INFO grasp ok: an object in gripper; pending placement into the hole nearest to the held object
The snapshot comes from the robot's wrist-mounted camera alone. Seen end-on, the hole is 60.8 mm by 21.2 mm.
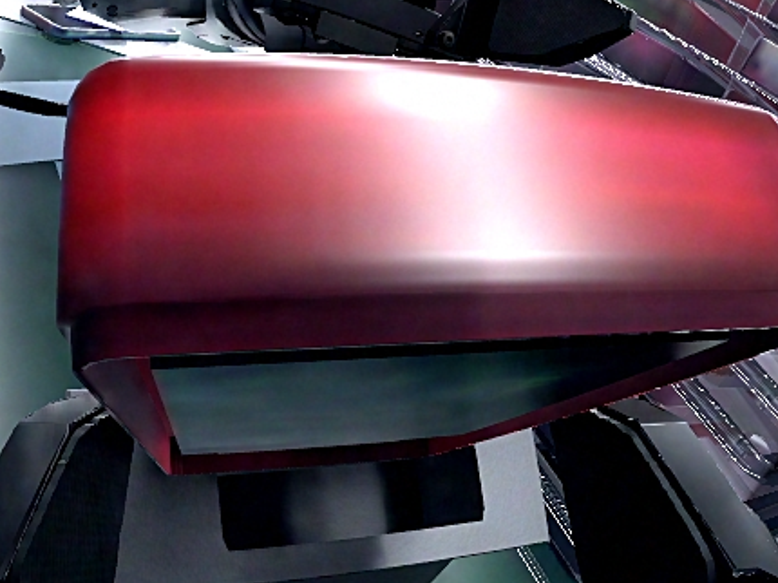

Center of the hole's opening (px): [356, 489]
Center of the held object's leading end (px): [297, 423]
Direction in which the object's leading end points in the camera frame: [-0.15, 0.22, 0.96]
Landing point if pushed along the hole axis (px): [295, 425]

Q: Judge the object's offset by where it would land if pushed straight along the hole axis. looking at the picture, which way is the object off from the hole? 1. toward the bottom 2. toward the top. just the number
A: 2

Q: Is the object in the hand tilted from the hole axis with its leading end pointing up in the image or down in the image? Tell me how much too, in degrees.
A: Up, 4.5°

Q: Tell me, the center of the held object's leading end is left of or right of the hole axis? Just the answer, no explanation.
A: Left

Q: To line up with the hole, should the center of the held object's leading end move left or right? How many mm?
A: Right, 13.9 mm

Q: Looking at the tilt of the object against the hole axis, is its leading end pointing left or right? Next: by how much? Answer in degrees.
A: Right, 3.0°

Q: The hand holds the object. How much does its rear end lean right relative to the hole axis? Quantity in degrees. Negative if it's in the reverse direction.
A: -3.0

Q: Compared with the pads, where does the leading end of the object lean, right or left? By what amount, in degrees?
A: Left, 7.3°

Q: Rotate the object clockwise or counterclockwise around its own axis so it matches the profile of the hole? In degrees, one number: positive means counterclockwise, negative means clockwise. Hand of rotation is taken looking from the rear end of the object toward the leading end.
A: 0.9
